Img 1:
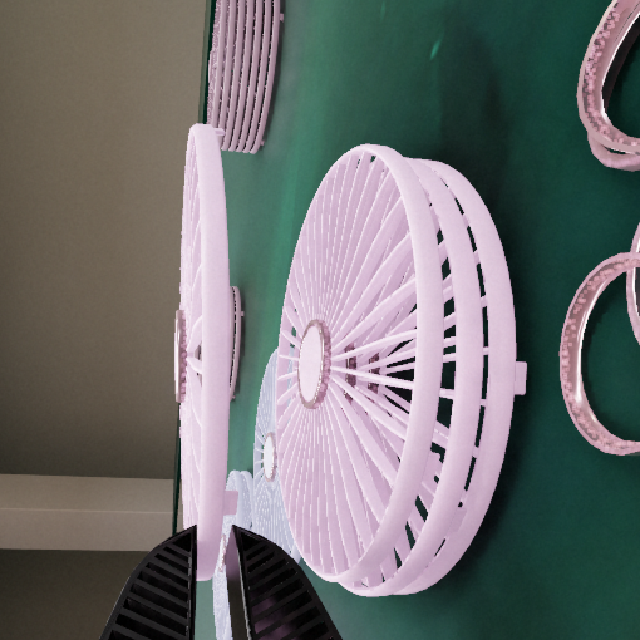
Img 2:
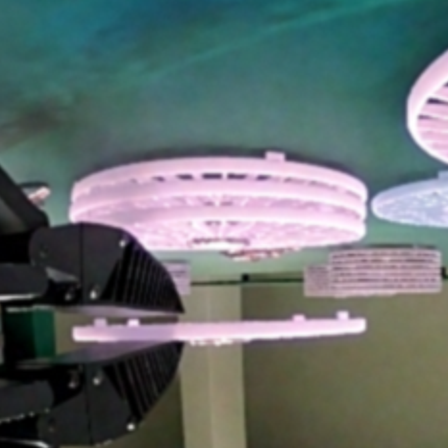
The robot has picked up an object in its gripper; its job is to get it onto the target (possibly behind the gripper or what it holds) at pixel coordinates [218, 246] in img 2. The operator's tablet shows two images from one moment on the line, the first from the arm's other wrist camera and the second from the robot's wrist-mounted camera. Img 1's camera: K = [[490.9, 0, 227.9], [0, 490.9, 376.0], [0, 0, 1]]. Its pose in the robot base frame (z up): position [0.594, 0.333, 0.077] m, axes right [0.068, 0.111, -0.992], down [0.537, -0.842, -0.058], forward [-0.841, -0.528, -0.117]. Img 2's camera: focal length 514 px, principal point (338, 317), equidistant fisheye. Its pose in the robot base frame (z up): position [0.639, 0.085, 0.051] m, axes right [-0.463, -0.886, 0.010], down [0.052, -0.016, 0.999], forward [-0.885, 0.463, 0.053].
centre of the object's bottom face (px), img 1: (211, 356)
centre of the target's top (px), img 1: (308, 363)
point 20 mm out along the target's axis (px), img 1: (251, 360)
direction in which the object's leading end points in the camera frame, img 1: [0.99, 0.00, 0.13]
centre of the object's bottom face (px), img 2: (218, 316)
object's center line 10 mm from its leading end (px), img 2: (219, 337)
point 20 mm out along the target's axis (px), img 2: (218, 287)
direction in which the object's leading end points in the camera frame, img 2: [-0.03, -1.00, 0.00]
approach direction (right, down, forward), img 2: [-0.01, -1.00, -0.05]
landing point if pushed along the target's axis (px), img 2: (218, 246)
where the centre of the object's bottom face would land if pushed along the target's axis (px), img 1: (308, 362)

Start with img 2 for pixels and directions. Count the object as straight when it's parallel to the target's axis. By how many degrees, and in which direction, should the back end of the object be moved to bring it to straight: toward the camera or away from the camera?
3.4°, away from the camera

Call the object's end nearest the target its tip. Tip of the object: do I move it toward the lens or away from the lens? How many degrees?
Toward the lens, 3.4°
